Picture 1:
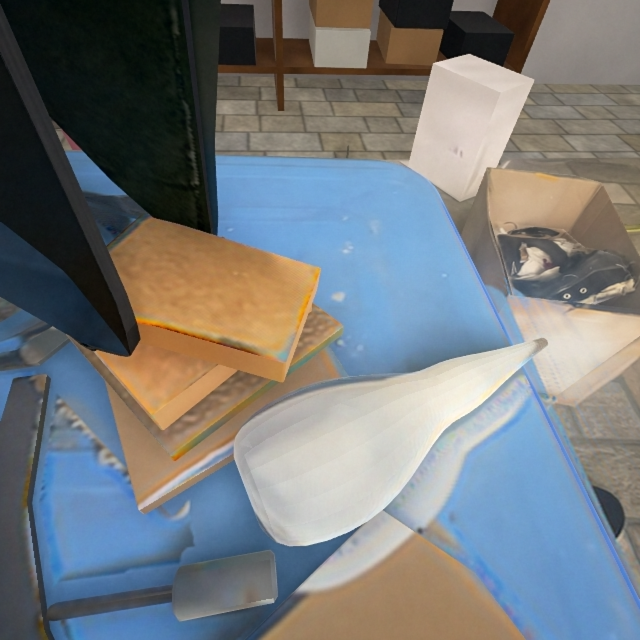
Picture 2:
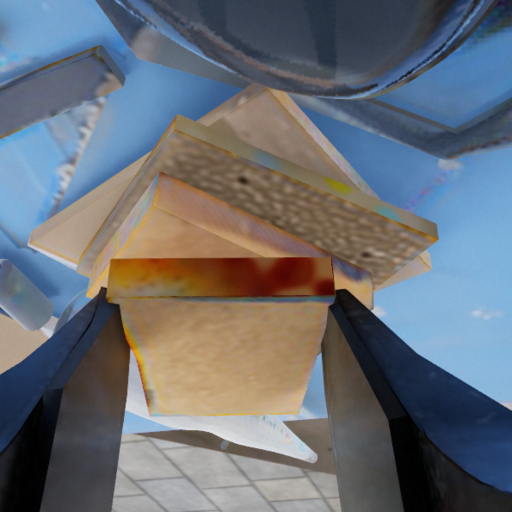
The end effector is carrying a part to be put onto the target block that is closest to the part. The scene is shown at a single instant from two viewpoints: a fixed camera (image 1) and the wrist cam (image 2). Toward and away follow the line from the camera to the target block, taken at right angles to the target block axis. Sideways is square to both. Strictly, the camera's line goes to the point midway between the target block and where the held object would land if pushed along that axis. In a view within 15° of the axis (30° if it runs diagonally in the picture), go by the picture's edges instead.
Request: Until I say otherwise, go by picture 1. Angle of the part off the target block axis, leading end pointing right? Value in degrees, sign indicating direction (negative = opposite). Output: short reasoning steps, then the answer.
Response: Leading end at (203, 302)
10 mm back along its center line: (200, 273)
If it were straight, that would be at (195, 275)
The difference has a component of 4.7 px right
At about 4.27 px/mm, that's 4.7 / 4.27 = 1.1 mm
Its rear end leans asin(1.1 / 10) = 6° that way, so its leading end points left
Answer: -6

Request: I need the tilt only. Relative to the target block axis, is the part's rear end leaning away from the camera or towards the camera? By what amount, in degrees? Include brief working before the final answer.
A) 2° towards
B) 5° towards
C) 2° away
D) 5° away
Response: If it were straight, the part would be seen about 43° from end-on
It's seen about 45° from end-on
Its rear end leans 45 - 43 = 2° away from the camera, so its leading end points towards the camera
Answer: C

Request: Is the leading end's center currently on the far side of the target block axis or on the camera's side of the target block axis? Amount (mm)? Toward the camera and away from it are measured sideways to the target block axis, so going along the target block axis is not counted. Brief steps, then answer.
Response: Picture 1: leading end at (203, 302), target block at (203, 309)
Picture 2: leading end at (223, 328), target block at (234, 300)
Let g be the gap along the axis, d the offset away from picture 1's camera, and s the offset to the right in picture 1
s ≈ 0.7 mm
In picture 1 it looks 1.8 mm out along the axis: 0.67 g + 0.74 d = 1.8
In picture 2 it looks 6.0 mm out along the axis: 0.84 g - 0.35 d + 0.42 s = 6.0
Solving: g = 5.7 mm, d = -2.7 mm
Answer: 2.7 mm to the camera's side
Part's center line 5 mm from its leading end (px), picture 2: (223, 351)
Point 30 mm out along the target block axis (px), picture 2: (220, 440)
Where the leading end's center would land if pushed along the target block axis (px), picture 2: (225, 305)
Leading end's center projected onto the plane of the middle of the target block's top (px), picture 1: (207, 316)

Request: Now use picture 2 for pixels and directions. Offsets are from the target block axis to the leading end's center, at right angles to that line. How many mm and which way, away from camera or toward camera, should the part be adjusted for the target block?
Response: 2.2 mm toward the camera.
